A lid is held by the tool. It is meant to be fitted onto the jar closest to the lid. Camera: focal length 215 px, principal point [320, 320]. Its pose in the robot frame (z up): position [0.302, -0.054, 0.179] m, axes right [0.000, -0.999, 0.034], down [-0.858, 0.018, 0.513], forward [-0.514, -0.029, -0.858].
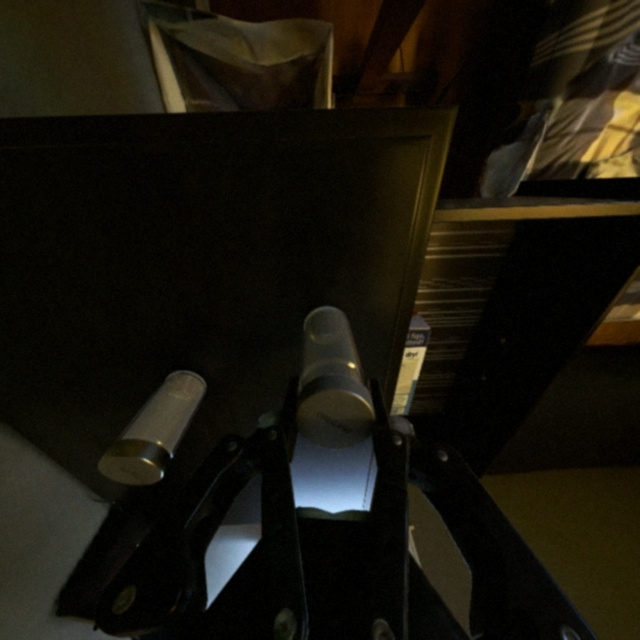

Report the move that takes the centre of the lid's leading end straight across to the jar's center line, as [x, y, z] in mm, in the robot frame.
[0.3, 0.1, 0.0]

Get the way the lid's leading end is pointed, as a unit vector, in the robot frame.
[-0.14, -0.09, -0.99]

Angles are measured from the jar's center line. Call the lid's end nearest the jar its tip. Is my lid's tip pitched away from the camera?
Yes.

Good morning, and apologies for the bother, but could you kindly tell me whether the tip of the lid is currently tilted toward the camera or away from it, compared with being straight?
Away

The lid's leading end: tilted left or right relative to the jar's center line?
right

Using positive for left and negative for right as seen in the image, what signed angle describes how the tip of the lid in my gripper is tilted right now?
-5°

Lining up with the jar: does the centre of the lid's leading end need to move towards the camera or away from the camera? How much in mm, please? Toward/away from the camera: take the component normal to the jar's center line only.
towards, 0.3 mm

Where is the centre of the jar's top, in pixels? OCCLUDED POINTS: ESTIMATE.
[332, 385]

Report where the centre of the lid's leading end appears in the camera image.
[334, 404]

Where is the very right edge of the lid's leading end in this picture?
[371, 402]

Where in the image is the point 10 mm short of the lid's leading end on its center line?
[334, 417]

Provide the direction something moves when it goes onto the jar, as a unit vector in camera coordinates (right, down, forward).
[-0.03, -0.51, 0.86]

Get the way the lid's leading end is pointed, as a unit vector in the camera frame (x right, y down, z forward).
[0.06, -0.38, 0.92]

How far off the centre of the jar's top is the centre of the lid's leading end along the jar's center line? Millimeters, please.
14.6 mm

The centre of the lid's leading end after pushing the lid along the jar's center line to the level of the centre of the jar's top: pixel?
[332, 385]

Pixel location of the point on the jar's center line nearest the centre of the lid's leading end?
[334, 403]
